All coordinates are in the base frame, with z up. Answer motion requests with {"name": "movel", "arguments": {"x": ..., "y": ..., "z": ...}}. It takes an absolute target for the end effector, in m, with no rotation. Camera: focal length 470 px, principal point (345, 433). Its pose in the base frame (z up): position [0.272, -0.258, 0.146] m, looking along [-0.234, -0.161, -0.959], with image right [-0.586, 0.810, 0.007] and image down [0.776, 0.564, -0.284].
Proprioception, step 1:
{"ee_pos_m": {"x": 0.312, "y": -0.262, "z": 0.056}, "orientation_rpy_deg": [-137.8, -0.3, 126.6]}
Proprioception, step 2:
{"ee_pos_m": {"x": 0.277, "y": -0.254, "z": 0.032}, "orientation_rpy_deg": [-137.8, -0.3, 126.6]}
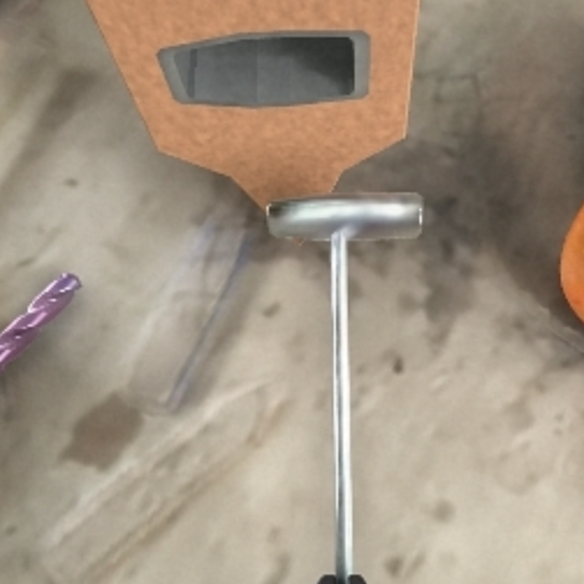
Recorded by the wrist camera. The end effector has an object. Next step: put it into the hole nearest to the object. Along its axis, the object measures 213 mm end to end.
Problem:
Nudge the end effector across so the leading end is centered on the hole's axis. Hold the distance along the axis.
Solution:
{"name": "movel", "arguments": {"x": 0.288, "y": -0.268, "z": 0.046}}
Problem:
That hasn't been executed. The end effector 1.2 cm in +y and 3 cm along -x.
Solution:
{"name": "movel", "arguments": {"x": 0.247, "y": -0.242, "z": 0.032}}
